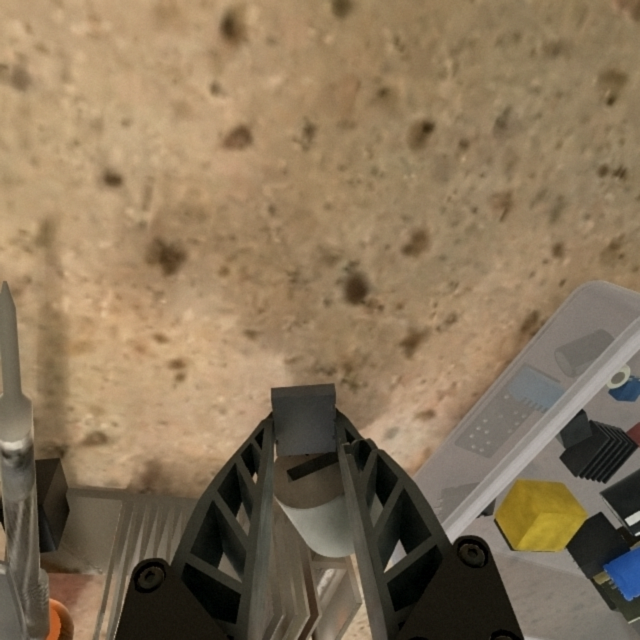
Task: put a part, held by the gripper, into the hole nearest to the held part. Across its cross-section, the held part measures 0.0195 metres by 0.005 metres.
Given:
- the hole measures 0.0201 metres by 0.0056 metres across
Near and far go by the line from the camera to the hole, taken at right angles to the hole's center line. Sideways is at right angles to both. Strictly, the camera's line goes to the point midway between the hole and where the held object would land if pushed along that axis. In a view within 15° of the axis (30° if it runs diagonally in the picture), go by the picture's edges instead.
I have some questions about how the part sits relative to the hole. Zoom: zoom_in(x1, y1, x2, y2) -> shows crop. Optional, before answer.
zoom_in(220, 370, 360, 510)
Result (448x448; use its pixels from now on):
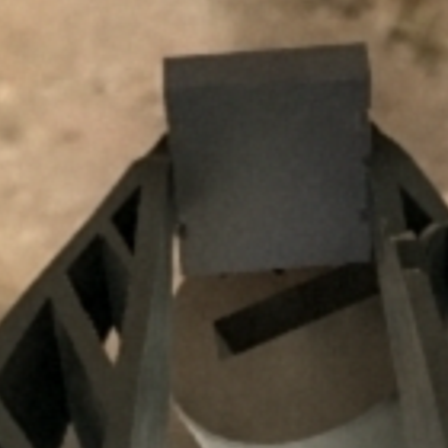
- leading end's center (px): x=275, y=271
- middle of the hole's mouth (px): x=303, y=303
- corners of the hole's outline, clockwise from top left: x=211, y=321, x=385, y=246, x=398, y=284, x=219, y=362
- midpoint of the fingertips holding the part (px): x=269, y=144
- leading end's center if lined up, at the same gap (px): x=292, y=284
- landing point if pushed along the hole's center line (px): x=286, y=290
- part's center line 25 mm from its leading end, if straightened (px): x=178, y=107

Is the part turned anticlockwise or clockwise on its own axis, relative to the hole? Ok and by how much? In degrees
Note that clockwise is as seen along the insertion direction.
clockwise, 6°

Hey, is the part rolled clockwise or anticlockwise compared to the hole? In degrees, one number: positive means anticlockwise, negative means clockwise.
-6

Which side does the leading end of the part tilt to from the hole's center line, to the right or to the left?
left

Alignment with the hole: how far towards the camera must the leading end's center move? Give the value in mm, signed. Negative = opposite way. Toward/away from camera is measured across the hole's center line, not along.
+2.9

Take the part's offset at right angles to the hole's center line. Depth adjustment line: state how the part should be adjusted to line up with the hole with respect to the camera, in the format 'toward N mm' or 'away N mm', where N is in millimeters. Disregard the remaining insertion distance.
toward 2.9 mm
